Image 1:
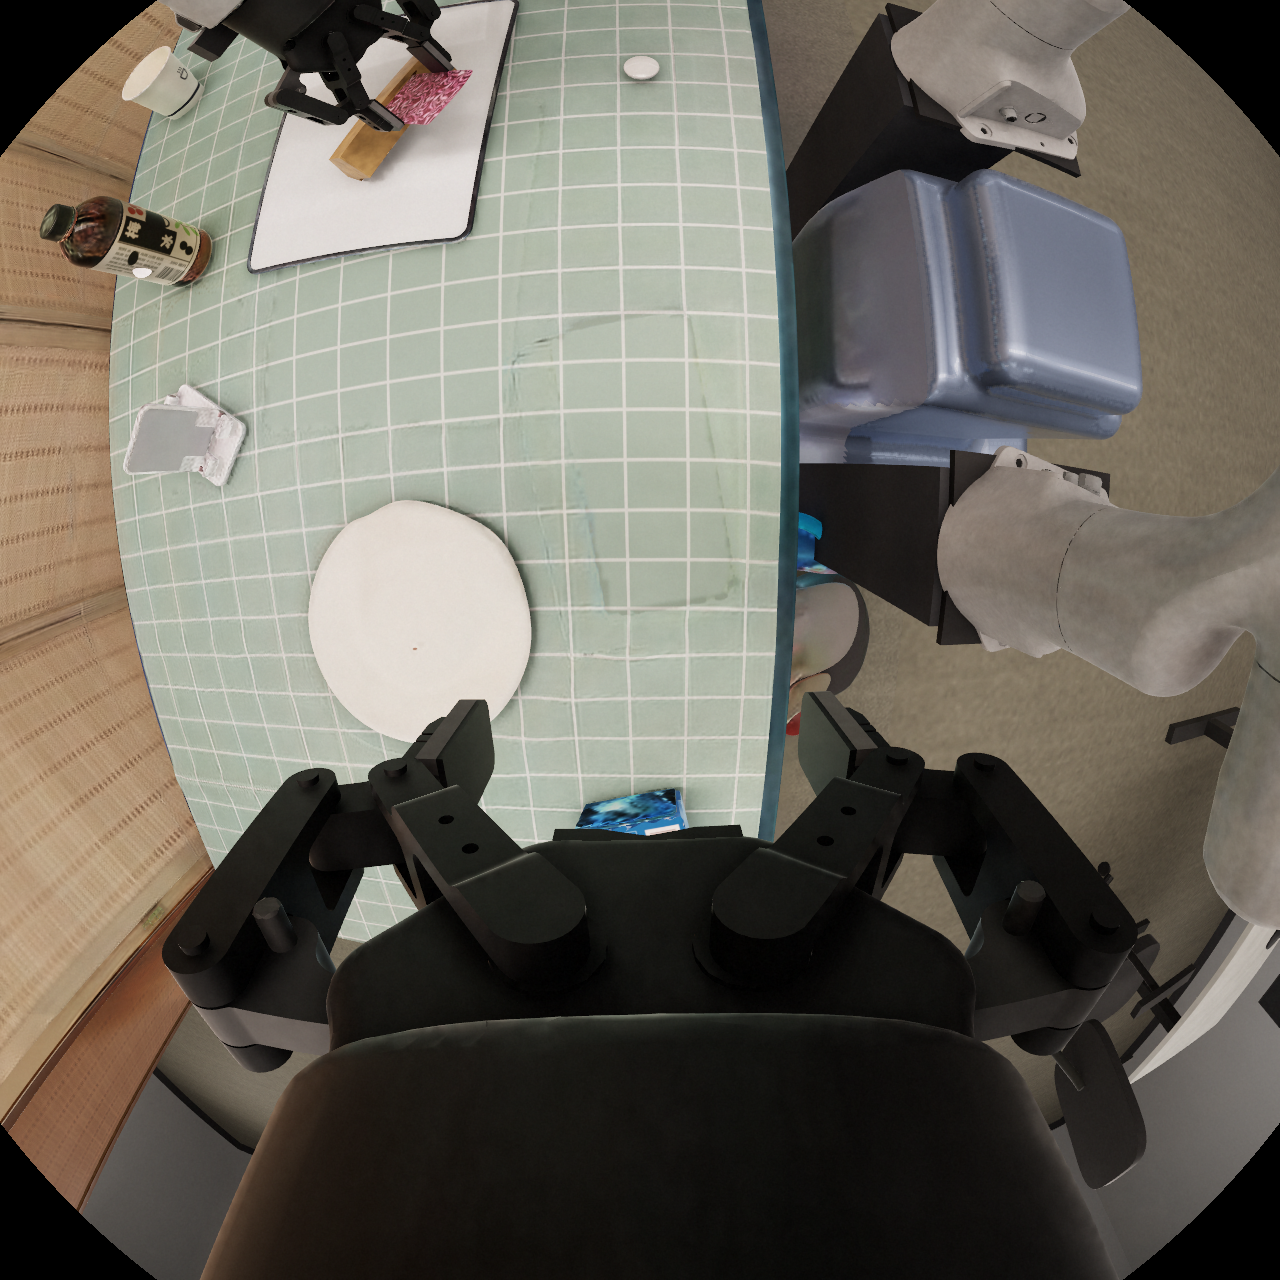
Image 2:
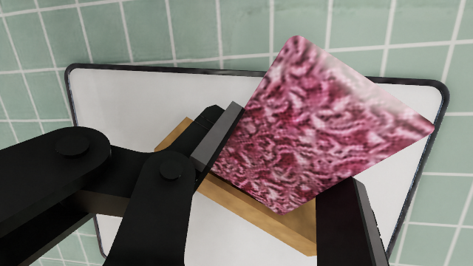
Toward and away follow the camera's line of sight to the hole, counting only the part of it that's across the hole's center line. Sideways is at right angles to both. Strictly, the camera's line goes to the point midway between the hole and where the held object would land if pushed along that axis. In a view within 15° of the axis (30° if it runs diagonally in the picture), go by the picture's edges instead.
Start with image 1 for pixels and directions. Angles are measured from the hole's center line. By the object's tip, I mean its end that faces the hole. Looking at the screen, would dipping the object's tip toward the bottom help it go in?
Yes

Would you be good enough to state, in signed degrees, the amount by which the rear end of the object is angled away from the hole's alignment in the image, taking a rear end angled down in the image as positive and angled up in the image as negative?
+7°

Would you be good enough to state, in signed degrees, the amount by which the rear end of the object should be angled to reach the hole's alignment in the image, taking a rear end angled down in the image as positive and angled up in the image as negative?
-7°

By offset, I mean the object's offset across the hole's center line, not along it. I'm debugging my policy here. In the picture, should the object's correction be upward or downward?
Upward

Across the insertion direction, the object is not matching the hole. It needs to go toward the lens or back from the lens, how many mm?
Back from the lens, 6.5 mm.
